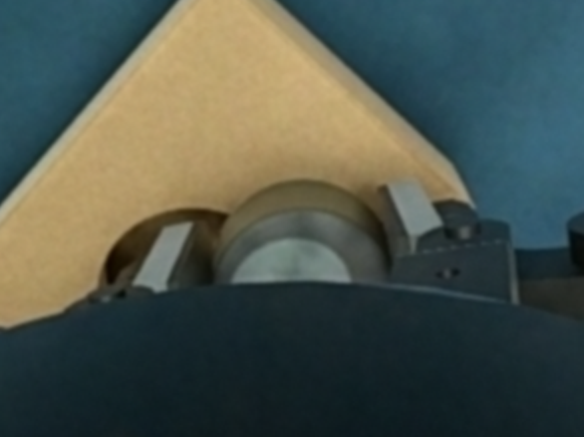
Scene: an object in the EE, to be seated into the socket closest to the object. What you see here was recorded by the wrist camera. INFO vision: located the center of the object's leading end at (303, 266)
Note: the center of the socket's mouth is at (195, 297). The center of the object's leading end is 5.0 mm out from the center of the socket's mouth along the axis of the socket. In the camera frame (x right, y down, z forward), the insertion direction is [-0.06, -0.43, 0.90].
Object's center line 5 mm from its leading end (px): (303, 274)
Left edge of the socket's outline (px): (97, 297)
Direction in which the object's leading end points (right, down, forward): [-0.03, -0.30, 0.95]
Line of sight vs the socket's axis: 27°
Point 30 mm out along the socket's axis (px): (185, 388)
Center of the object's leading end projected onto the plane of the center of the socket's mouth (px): (302, 253)
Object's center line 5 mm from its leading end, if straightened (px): (304, 278)
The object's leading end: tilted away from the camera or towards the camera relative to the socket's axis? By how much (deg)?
Away, 8°
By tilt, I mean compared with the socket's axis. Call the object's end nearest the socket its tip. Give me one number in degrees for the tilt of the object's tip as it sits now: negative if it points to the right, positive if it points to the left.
-2°
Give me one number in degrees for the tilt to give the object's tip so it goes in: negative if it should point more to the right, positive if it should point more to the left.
+2°
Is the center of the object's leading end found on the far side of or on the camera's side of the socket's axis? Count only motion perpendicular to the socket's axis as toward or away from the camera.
Camera's side
